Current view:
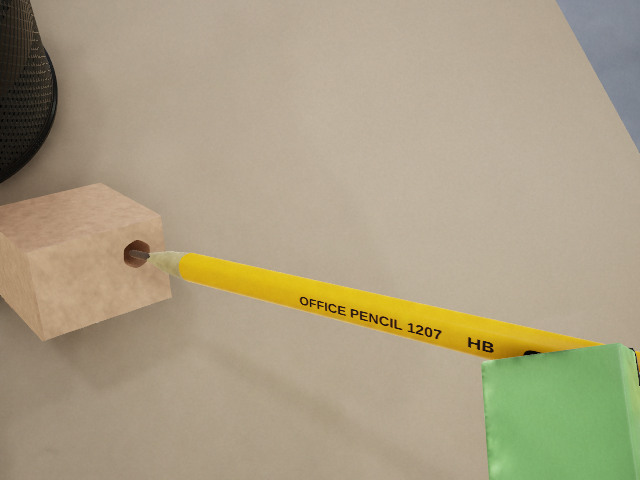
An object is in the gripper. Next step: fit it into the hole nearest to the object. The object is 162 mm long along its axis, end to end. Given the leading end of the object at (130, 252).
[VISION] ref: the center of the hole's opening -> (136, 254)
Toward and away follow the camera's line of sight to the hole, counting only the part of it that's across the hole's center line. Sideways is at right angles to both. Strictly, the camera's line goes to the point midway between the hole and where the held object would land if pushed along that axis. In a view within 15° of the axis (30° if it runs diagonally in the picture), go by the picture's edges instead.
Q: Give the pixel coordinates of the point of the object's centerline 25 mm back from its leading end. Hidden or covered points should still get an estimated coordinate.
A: (188, 266)
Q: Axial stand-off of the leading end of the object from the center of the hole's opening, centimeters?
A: 0.3 cm
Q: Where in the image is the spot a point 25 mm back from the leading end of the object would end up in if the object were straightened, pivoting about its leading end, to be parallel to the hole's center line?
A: (173, 281)
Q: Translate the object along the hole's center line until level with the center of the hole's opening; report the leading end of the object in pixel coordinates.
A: (125, 249)
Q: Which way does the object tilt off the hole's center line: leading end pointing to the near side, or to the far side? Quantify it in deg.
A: 4 degrees to the near side
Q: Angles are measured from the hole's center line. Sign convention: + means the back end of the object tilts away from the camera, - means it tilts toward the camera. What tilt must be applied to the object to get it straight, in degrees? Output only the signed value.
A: -4
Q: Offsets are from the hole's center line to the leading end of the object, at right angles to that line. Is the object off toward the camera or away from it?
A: toward
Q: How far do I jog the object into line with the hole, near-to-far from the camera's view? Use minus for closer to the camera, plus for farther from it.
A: +4 mm
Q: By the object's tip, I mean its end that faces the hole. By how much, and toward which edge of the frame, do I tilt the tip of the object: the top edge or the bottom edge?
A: 12° toward the top edge
